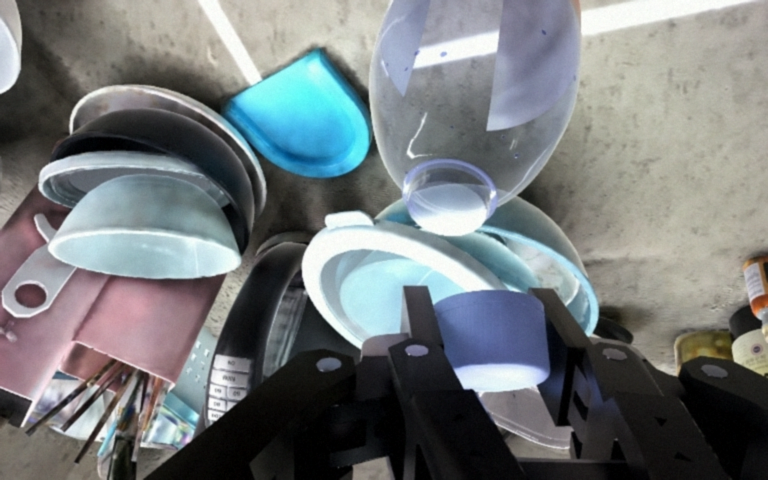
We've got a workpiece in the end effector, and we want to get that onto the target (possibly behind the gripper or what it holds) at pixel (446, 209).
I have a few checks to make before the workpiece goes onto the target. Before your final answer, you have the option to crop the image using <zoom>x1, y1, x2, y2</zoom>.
<zoom>390, 90, 700, 400</zoom>
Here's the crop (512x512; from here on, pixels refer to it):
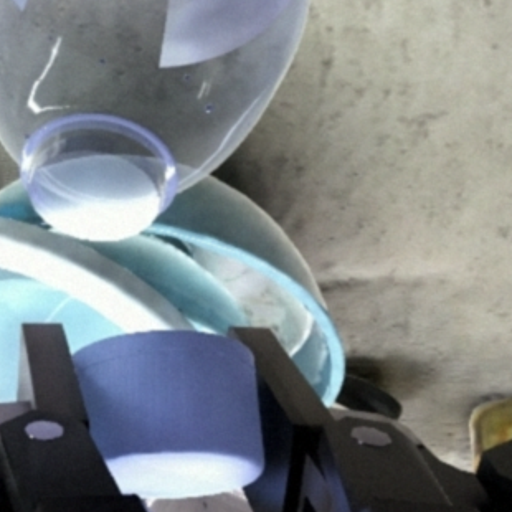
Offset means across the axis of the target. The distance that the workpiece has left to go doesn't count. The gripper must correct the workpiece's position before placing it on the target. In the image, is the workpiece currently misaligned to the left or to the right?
To the right
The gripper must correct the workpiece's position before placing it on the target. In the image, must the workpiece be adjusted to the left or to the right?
To the left
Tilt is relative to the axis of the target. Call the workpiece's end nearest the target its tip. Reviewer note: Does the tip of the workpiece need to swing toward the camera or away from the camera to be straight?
The tip needs to swing 12° away from the camera.
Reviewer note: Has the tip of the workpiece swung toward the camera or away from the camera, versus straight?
The tip has swung 12° toward the camera.
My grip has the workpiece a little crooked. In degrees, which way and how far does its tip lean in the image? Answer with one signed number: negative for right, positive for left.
11°
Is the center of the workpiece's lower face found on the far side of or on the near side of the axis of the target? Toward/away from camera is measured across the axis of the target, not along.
Near side
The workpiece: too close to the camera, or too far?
Too close
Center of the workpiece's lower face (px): x=158, y=364
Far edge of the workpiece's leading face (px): x=146, y=394
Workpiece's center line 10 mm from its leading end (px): x=162, y=424
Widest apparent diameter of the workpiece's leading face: 188 px
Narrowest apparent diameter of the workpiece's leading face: 65 px
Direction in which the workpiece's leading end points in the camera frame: [0.01, -0.89, 0.46]
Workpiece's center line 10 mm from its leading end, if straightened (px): x=151, y=418
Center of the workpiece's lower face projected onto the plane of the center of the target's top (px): x=177, y=200
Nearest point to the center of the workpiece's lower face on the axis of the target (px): x=62, y=357
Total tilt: 16 deg
